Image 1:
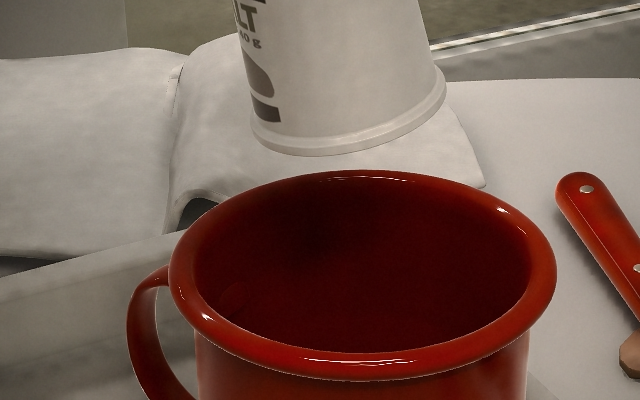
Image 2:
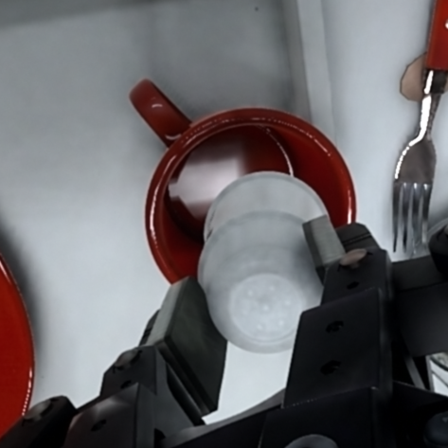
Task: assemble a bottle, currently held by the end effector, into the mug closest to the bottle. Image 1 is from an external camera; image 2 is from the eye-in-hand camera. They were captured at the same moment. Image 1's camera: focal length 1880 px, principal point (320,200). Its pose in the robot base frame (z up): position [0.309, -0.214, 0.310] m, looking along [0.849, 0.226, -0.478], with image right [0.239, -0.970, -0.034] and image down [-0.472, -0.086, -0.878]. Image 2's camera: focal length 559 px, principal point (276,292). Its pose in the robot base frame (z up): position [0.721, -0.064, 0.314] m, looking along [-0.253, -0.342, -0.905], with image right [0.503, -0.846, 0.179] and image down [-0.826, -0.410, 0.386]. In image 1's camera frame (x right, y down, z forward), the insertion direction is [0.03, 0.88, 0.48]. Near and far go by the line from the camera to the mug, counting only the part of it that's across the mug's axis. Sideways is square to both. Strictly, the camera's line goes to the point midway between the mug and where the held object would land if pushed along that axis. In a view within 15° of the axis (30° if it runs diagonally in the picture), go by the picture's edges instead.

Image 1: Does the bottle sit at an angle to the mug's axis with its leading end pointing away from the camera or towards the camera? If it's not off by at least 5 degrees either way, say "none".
none
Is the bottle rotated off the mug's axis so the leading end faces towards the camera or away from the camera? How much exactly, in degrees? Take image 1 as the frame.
0 degrees
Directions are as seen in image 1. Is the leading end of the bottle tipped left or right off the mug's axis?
Right
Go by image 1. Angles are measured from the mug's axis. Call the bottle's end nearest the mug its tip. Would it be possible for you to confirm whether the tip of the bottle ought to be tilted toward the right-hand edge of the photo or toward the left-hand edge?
It ought to be tilted toward the left-hand edge.
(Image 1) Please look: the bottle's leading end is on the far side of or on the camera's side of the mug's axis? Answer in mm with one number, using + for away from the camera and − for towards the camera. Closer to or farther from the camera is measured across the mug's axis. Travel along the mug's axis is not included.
4.8
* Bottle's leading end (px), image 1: (348,108)
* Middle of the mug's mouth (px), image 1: (363,257)
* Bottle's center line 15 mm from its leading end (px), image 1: (335,49)
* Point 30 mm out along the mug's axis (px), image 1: (360,143)
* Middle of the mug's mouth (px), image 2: (255,221)
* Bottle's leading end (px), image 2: (267,235)
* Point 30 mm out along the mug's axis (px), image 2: (267,243)
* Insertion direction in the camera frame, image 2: [-0.18, -0.39, 0.90]
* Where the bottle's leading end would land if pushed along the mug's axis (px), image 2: (253,209)
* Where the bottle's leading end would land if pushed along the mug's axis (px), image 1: (352,247)
